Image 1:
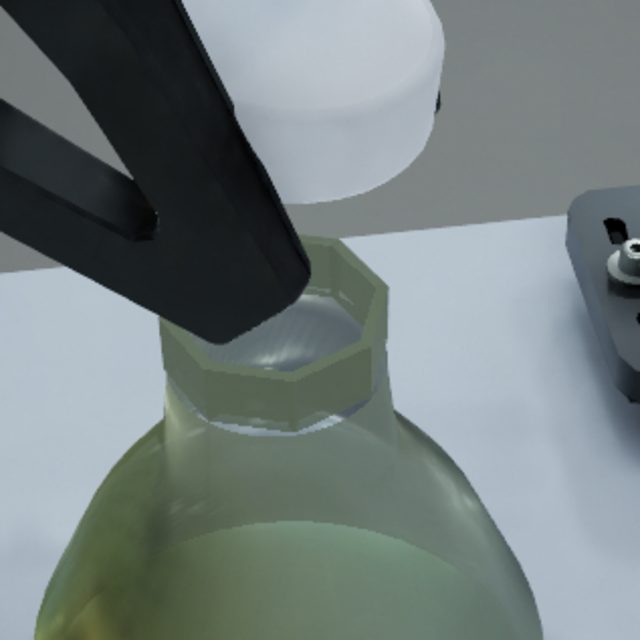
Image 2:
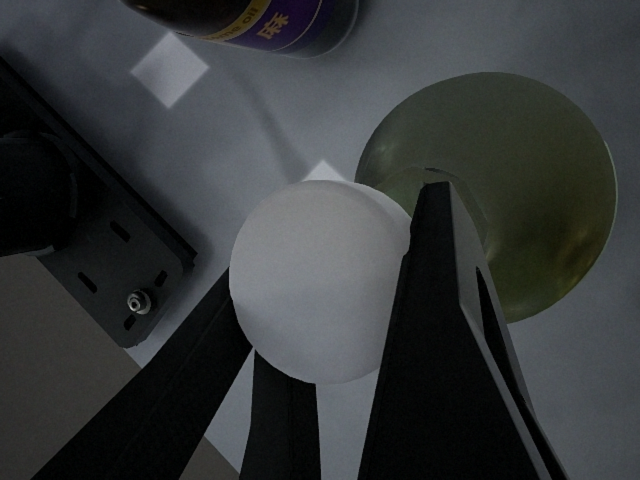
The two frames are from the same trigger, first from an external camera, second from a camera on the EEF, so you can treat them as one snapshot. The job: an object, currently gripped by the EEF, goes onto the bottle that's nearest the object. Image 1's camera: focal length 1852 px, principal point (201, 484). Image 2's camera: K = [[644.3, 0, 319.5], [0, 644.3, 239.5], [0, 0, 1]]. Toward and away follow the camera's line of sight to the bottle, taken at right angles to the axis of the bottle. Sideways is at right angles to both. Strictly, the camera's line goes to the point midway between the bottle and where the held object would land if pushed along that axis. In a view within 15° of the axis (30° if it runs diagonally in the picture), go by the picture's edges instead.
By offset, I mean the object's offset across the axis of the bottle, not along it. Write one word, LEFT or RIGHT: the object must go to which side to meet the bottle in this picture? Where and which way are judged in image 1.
LEFT

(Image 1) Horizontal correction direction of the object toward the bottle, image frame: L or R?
L

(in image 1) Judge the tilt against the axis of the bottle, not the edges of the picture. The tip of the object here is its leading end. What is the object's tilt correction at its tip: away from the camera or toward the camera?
The tip needs 3° toward the camera.

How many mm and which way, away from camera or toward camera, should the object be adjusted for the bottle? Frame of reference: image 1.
7 mm toward the camera.

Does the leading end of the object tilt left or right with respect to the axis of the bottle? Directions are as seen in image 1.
left
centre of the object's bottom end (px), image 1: (285, 112)
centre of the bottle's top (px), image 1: (274, 302)
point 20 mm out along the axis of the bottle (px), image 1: (268, 157)
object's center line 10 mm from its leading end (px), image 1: (291, 35)
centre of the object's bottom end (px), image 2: (342, 275)
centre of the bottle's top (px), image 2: (413, 237)
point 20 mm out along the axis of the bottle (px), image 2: (381, 255)
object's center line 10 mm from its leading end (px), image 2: (317, 282)
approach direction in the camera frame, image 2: [0.39, -0.15, 0.91]
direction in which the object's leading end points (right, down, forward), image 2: [0.42, -0.05, 0.91]
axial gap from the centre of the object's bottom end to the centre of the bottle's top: 20 mm
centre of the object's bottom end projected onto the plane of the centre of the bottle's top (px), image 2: (379, 254)
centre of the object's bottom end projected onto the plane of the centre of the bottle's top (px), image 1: (290, 258)

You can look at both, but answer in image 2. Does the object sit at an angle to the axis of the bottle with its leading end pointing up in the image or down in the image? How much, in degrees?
6° down

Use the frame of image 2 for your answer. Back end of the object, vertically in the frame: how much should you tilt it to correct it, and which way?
6°, down
